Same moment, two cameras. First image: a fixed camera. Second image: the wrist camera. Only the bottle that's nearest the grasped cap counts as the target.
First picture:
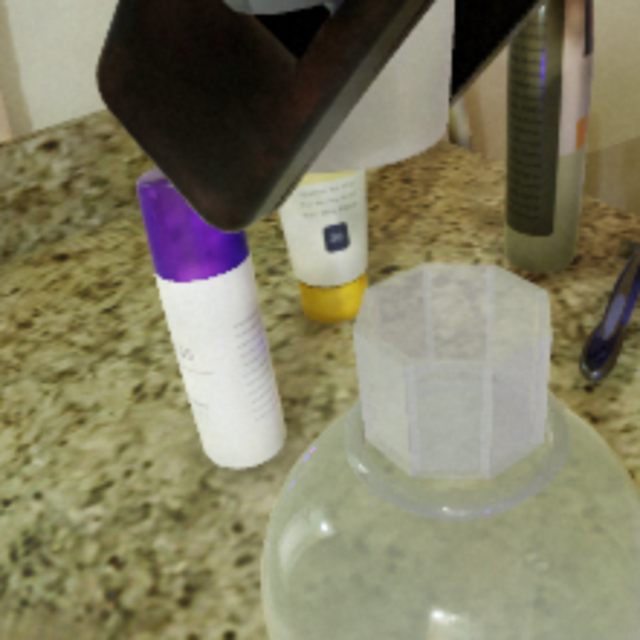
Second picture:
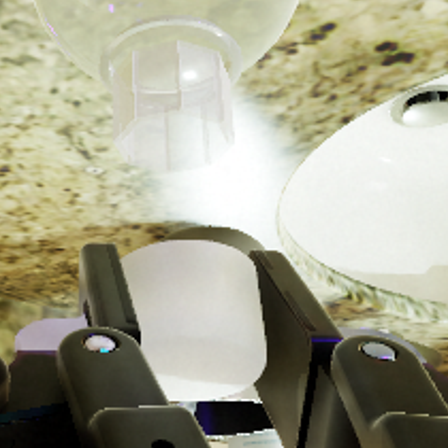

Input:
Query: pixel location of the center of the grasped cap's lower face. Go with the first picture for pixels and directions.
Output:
(312, 117)
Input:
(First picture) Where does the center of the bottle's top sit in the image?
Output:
(453, 309)
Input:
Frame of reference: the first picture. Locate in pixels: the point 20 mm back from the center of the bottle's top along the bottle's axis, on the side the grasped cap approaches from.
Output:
(448, 137)
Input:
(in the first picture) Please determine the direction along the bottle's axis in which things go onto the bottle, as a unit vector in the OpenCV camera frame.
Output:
[0.05, 0.83, 0.56]
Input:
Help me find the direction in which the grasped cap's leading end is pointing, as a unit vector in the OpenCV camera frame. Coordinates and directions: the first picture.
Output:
[-0.06, 0.79, 0.61]
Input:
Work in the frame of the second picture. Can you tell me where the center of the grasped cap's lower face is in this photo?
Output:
(181, 279)
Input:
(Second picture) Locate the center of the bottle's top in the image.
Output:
(174, 143)
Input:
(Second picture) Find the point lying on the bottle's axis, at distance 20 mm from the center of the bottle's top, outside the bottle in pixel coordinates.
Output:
(180, 239)
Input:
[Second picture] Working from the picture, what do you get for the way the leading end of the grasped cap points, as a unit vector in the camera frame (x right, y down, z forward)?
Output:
[0.03, -0.78, 0.62]
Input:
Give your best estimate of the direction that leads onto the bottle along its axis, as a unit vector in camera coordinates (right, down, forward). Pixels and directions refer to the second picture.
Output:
[0.03, -0.85, 0.52]
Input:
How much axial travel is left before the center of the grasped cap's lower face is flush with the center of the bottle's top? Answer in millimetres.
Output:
21.2 mm
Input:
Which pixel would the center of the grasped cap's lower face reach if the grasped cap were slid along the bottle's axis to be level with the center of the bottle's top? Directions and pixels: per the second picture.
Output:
(175, 182)
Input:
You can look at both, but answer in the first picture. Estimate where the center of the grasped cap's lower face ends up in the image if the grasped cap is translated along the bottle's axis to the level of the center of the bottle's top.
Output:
(333, 291)
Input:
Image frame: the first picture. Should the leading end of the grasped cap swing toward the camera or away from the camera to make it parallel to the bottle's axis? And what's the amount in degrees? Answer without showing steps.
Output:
toward, 4 deg
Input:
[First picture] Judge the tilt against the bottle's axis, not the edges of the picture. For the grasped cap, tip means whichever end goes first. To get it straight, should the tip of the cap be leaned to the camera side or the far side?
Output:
Lean it 4° to the camera side.
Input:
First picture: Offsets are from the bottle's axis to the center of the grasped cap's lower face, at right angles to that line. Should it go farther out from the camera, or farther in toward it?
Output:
Farther in toward the camera, 6.1 mm.
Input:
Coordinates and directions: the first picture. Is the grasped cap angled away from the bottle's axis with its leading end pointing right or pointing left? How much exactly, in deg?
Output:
left, 6 deg
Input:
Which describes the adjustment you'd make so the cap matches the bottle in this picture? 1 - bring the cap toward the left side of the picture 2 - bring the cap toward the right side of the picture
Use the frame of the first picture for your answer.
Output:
2
